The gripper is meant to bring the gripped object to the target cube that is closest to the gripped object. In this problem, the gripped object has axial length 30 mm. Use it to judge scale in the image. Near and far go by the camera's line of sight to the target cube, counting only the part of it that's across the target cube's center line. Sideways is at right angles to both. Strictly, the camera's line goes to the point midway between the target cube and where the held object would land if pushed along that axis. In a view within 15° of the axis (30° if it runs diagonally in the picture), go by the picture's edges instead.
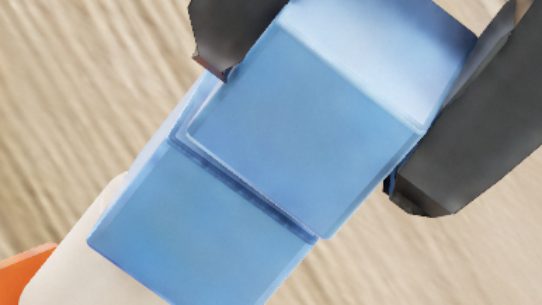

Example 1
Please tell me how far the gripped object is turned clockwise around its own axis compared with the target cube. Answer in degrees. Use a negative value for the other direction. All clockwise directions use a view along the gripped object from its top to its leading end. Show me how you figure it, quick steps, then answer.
Across its leading end, its midline runs from (213, 87) to (356, 196)
Matched to the target cube, that would run from (212, 88) to (357, 194)
So it's rolled about 2° clockwise
So: 2
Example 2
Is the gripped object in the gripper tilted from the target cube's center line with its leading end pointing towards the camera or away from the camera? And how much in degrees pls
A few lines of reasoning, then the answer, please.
If it were straight, the gripped object would be seen about 53° from end-on
It's seen about 50° from end-on
Its top leans 53 - 50 = 3° towards the camera, so its leading end points away from the camera
So: away, 3 degrees
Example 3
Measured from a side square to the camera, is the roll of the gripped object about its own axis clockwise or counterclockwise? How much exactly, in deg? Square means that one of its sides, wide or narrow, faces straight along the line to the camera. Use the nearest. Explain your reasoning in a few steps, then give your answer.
Across its leading end, its midline runs from (213, 87) to (356, 196)
Square to the camera, that would run from (216, 83) to (353, 200)
So it's rolled about 5° counterclockwise
So: counterclockwise, 5 degrees
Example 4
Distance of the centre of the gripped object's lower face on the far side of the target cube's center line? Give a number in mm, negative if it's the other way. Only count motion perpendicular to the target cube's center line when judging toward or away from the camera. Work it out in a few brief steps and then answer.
Leading end at (285, 141), target cube at (268, 143)
Gap along the axis ≈ 4.2 mm
Pushed straight on, it lands at (272, 157)
Its miss has a component of 8.8 px towards the camera
Scale that way ≈ 3.77 px/mm
Offset = 8.8 / 3.77 = 2.3 mm
So: -2.3
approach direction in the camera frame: [-0.53, 0.62, 0.57]
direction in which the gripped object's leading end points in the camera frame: [-0.53, 0.60, 0.60]
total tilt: 2 degrees
